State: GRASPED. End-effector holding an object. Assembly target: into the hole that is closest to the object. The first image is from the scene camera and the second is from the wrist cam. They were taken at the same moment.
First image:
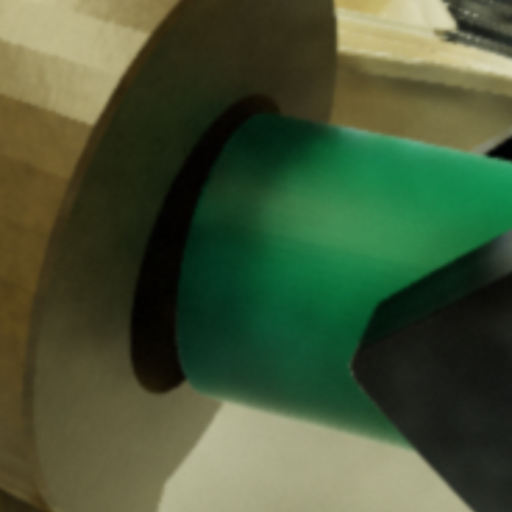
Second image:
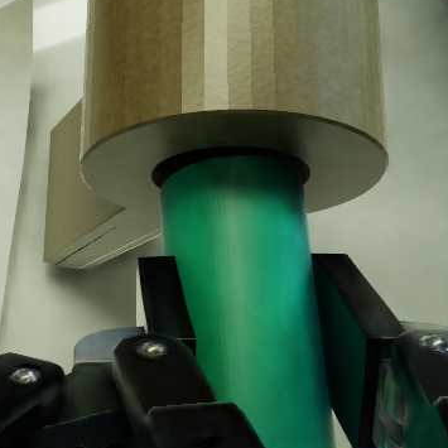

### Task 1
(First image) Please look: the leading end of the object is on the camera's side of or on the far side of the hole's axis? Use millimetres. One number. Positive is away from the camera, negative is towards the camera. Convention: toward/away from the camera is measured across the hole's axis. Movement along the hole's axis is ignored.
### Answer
0
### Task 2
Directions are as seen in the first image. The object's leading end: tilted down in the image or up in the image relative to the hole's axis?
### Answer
Down
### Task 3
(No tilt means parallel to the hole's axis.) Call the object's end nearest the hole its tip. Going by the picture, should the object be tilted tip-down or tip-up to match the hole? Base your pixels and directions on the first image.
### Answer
tip-up
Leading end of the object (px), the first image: (237, 254)
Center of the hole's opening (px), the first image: (214, 246)
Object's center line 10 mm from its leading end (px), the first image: (330, 276)
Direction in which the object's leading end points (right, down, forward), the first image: [-0.97, -0.24, 0.11]
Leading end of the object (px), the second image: (229, 188)
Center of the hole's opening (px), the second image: (229, 176)
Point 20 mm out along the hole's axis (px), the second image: (230, 269)
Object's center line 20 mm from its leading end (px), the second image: (238, 278)
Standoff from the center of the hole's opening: 3 mm
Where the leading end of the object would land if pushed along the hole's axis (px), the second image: (229, 176)
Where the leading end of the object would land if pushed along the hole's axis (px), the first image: (214, 246)
